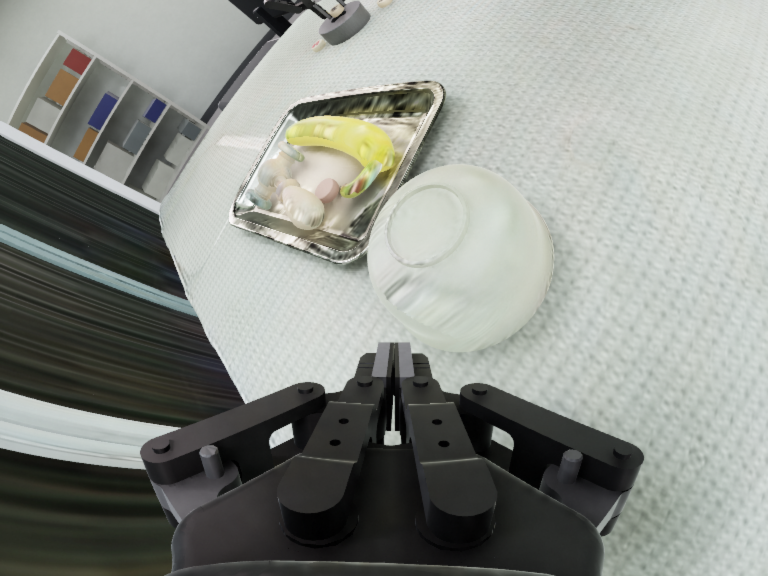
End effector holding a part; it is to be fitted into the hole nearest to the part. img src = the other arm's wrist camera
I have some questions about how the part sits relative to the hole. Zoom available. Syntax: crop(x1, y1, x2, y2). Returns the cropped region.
crop(290, 0, 390, 100)
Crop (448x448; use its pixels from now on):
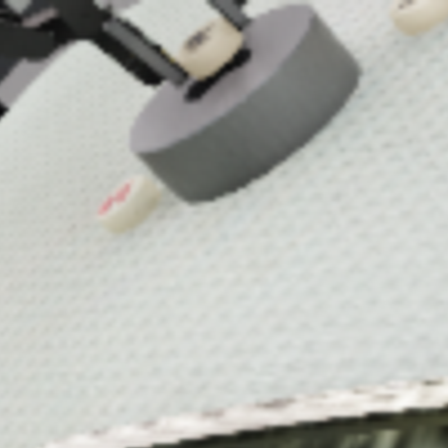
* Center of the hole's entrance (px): (217, 75)
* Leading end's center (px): (219, 56)
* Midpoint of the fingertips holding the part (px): (197, 37)
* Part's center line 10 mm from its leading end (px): (200, 39)
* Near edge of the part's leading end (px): (226, 64)
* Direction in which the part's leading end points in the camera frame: [0.61, 0.24, 0.76]
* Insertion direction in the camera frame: [0.55, 0.32, 0.77]
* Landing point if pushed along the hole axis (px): (226, 64)
